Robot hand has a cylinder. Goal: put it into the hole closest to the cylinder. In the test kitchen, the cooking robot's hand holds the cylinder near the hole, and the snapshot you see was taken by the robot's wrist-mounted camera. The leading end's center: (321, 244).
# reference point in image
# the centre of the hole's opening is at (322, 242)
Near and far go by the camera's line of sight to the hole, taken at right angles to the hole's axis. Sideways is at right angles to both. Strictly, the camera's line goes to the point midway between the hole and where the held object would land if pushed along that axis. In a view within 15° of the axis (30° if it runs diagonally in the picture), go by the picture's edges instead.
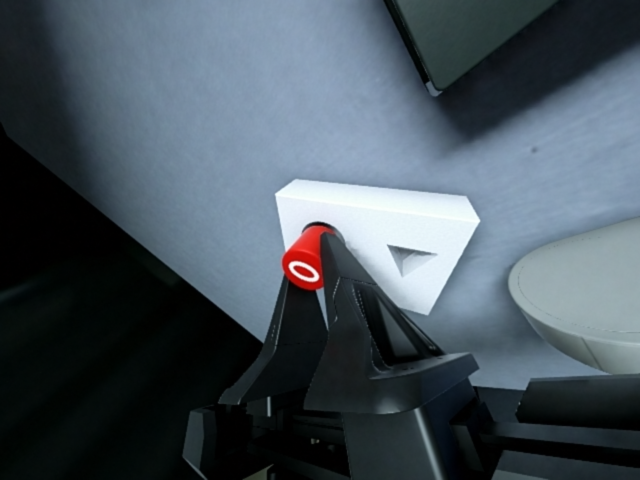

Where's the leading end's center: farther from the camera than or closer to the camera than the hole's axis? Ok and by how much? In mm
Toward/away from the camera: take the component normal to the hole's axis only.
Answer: closer, 0.4 mm

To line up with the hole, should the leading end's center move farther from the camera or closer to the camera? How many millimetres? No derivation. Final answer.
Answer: farther, 0.4 mm
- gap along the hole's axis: 3.0 mm

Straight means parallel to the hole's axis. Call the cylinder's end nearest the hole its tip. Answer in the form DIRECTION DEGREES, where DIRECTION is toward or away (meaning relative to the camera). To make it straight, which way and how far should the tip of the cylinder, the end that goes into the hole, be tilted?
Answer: toward 4.5

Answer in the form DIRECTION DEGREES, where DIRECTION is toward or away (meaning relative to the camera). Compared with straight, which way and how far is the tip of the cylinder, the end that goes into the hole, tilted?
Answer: away 4.5
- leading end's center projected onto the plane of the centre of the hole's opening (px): (323, 241)
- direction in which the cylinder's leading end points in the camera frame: [0.35, -0.50, 0.79]
